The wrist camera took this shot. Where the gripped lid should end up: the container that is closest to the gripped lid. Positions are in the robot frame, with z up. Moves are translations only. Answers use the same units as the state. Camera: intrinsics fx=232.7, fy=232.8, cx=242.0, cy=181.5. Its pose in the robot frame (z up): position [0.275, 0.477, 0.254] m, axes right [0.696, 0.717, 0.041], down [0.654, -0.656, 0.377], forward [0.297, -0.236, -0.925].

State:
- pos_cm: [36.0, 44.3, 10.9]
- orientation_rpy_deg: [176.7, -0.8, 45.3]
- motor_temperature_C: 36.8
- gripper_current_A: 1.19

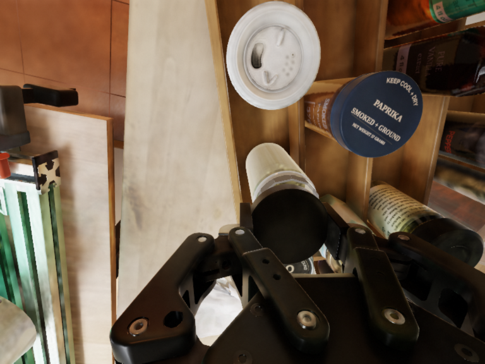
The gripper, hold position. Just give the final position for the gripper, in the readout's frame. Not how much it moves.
[36.0, 44.3, 10.9]
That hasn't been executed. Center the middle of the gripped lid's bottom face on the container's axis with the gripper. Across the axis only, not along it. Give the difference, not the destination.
[-0.1, 0.6, 0.0]
